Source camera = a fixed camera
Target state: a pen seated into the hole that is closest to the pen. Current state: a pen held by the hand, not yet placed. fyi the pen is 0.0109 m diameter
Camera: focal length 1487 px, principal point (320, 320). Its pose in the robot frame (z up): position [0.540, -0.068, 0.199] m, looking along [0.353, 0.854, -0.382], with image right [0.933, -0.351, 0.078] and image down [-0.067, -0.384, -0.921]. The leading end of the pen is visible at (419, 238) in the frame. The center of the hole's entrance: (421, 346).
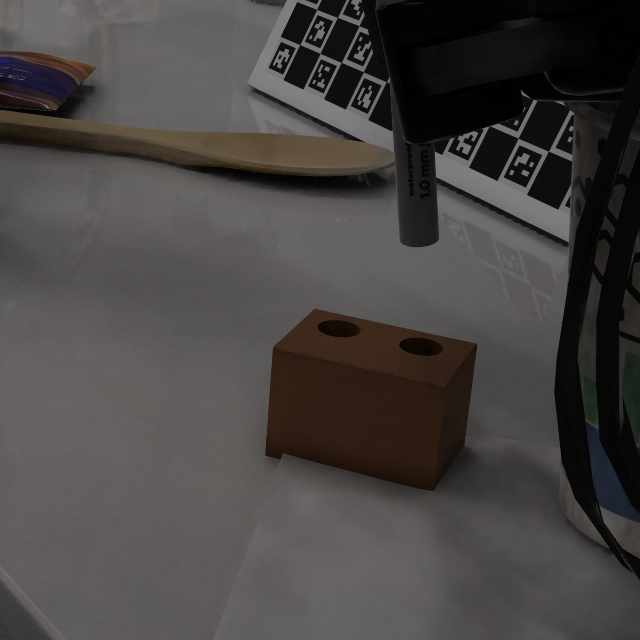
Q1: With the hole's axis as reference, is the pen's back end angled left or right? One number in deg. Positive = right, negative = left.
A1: -9

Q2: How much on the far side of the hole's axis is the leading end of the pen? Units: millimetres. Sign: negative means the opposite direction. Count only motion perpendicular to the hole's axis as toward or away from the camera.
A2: 2

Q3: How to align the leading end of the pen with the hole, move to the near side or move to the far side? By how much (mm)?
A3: 2 mm to the near side

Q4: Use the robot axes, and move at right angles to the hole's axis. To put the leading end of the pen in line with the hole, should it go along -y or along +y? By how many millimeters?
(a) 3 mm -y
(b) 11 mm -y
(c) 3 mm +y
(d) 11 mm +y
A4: a

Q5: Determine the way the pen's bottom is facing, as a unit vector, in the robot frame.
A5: [0.19, 0.04, -0.98]

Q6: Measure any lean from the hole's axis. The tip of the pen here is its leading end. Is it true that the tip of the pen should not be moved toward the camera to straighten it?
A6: No

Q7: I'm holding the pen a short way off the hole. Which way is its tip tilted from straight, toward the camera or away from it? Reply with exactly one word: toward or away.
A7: away

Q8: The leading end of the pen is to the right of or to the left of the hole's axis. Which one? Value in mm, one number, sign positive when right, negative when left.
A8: -4

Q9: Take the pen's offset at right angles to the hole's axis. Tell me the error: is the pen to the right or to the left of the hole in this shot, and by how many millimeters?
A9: To the left, 4 millimeters

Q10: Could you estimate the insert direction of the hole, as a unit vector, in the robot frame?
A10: [0.00, 0.00, -1.00]

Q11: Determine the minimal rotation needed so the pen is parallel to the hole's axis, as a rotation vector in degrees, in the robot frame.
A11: [-2, 11, 0]

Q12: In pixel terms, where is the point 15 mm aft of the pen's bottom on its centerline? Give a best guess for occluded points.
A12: (416, 188)

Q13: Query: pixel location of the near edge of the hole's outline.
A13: (420, 355)

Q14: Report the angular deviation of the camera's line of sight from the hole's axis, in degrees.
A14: 67

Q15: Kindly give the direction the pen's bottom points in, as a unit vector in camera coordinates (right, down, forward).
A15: [0.08, 0.88, 0.48]

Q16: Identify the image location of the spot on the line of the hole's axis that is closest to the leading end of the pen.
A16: (433, 242)

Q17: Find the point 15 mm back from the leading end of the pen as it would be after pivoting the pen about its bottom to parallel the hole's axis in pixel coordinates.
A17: (425, 186)

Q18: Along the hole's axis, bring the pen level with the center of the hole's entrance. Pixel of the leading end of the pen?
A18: (407, 342)

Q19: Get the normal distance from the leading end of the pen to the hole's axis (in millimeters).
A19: 4
